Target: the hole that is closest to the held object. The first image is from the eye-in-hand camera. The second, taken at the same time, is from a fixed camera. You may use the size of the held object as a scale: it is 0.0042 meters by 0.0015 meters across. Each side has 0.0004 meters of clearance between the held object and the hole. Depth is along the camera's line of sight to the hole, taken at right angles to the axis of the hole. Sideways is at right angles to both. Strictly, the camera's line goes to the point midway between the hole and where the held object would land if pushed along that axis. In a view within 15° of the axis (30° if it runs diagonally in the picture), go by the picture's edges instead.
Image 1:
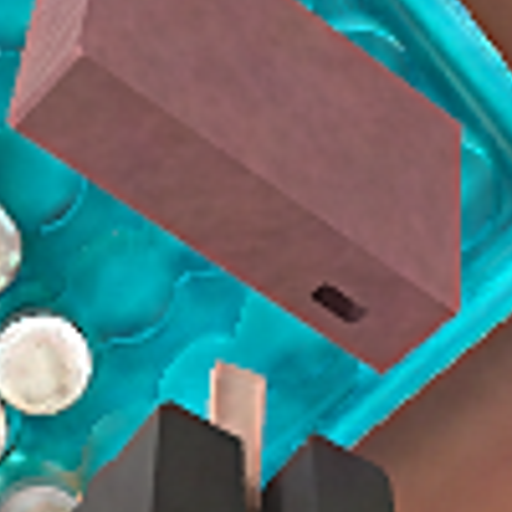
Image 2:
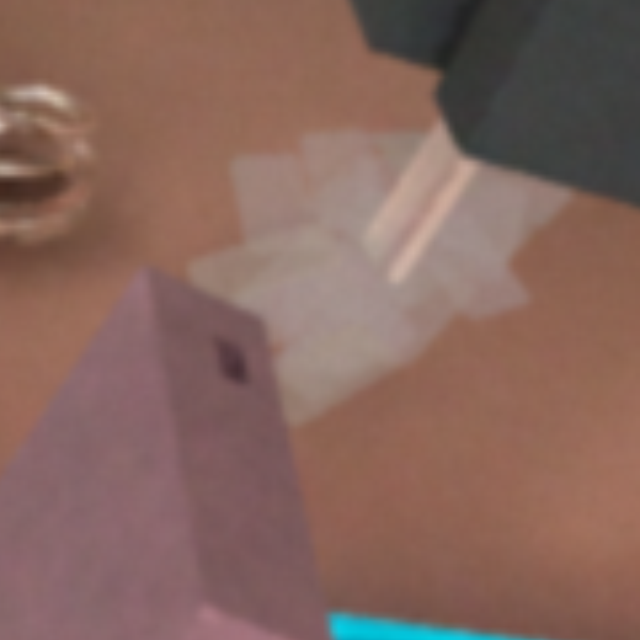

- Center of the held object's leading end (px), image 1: (238, 373)
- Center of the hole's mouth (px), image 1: (339, 304)
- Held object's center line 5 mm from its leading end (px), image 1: (235, 415)
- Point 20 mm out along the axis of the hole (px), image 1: (328, 469)
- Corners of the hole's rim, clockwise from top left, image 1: (308, 296), (325, 281), (369, 311), (352, 326)
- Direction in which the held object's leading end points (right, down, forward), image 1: [0.04, -0.72, 0.70]
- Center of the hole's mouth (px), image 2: (231, 361)
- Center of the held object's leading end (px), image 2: (379, 264)
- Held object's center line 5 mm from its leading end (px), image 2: (420, 202)
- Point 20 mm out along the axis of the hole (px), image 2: (393, 131)
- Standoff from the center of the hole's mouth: 15.2 mm
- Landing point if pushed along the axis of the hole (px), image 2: (253, 439)
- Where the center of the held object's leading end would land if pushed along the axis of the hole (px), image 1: (251, 251)
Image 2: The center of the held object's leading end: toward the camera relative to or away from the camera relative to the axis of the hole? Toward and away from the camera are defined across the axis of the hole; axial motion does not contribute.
Toward
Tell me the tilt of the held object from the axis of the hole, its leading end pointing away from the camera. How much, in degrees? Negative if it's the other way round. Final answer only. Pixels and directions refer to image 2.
1
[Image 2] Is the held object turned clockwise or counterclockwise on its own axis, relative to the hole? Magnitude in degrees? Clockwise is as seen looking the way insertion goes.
Hard to tell from this view: somewhere between 2° clockwise and 28° counterclockwise. A closer look or another angle would help.
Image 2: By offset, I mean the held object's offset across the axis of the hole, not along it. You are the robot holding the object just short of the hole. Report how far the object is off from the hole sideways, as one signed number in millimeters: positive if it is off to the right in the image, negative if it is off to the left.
+4.3 mm
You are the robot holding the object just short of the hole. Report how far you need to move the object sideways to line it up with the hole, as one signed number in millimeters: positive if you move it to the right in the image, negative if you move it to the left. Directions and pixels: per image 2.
-4.3 mm
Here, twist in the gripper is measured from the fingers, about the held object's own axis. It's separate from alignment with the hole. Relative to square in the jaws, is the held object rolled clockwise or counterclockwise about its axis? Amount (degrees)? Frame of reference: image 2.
Can't tell exactly from this view: probably between 3° counterclockwise and 33° counterclockwise. A closer look or another angle would help.
